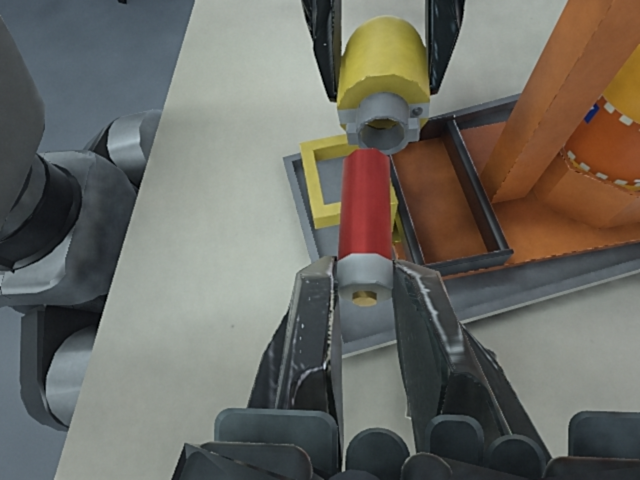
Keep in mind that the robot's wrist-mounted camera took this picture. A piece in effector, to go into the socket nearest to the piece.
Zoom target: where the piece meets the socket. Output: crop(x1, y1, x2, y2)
crop(210, 0, 570, 360)
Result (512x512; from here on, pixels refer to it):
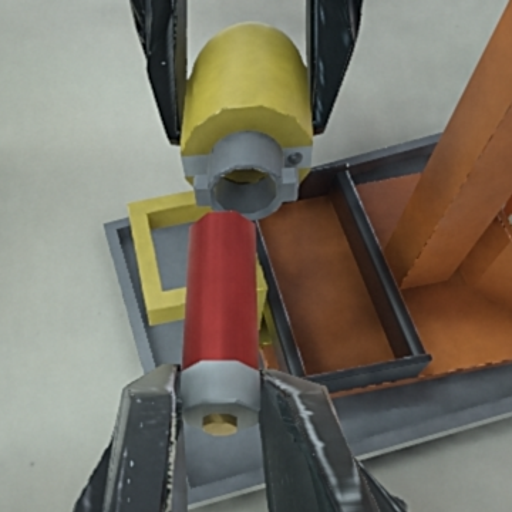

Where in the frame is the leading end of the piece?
(222, 231)

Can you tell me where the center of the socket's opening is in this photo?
(245, 195)

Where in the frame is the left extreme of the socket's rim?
(212, 195)

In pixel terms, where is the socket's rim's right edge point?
(279, 194)

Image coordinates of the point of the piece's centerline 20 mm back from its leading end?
(221, 307)

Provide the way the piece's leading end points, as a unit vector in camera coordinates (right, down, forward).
[0.07, -0.86, 0.51]

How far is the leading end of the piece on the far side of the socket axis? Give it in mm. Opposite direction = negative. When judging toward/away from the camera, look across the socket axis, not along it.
-10.4

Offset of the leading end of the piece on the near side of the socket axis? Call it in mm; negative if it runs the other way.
10.4

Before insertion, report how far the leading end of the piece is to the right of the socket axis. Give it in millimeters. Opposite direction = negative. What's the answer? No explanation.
-5.1

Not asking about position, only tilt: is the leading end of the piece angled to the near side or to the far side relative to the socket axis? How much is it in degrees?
1° to the far side
